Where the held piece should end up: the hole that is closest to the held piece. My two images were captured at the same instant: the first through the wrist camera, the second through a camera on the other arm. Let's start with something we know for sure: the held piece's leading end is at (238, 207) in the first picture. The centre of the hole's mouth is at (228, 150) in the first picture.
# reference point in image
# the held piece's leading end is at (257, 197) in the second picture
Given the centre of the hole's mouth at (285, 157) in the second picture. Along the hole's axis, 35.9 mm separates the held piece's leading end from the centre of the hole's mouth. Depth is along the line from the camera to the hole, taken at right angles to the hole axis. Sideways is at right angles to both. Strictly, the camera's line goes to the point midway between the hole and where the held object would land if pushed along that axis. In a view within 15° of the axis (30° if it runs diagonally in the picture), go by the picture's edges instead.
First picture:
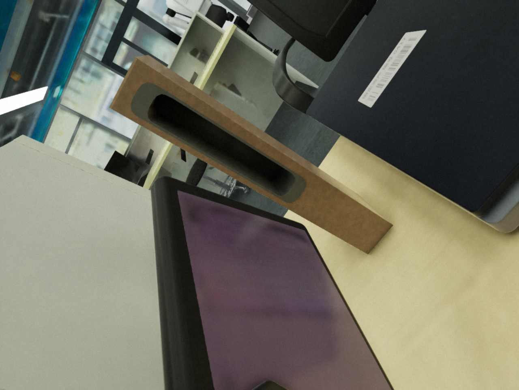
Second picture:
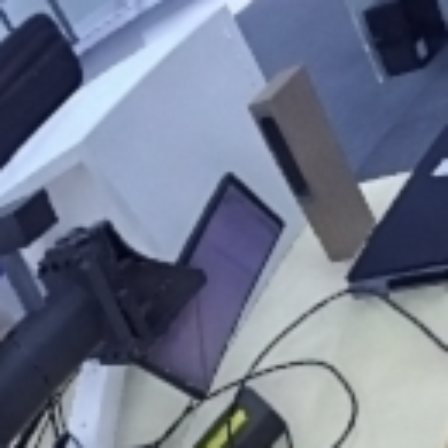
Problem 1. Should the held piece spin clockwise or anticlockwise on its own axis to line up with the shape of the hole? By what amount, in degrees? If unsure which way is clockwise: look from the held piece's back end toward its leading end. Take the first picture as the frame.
Clockwise, 2 degrees
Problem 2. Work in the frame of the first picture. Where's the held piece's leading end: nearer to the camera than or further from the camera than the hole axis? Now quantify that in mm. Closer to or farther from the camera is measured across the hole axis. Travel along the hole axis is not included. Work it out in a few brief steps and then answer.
The first picture: leading end at (238, 207), hole at (228, 150)
The second picture: leading end at (257, 197), hole at (285, 157)
Let g be the gap along the axis, d the offset away from the first picture's camera, and s the offset to the right in the first picture
s ≈ -4.2 mm
In the first picture it looks 25.6 mm out along the axis: 0.3 g + 0.95 d + 0.04 s = 25.6
In the second picture it looks 37.2 mm out along the axis: 0.73 g + 0.65 d - 0.23 s = 37.2
Solving: g = 35.5 mm, d = 15.9 mm
So: Further, 15.9 mm
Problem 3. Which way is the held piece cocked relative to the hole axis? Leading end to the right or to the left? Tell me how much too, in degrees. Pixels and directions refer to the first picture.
Left, 2 degrees
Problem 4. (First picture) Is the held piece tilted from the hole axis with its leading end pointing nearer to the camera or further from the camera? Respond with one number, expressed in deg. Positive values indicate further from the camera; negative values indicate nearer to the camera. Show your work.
Leading end at (238, 207)
50 mm back along its center line: (273, 305)
If it were straight, that would be at (259, 278)
The difference has a component of 35.3 px further from the camera
At about 2.29 px/mm, that's 35.3 / 2.29 = 15.4 mm
Its back end leans asin(15.4 / 50) = 18° that way, so its leading end points nearer to the camera
So: -18
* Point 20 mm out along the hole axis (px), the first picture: (232, 162)
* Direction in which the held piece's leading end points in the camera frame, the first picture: [-0.29, -0.65, 0.70]
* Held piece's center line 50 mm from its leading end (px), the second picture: (228, 251)
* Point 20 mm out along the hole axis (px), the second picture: (273, 172)
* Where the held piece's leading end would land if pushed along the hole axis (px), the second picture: (278, 169)
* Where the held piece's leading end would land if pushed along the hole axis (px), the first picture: (229, 178)
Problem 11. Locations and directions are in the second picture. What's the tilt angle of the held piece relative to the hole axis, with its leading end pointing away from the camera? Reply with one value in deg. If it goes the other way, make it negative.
-16
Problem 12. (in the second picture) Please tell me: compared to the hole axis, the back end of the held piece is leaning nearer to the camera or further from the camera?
Further
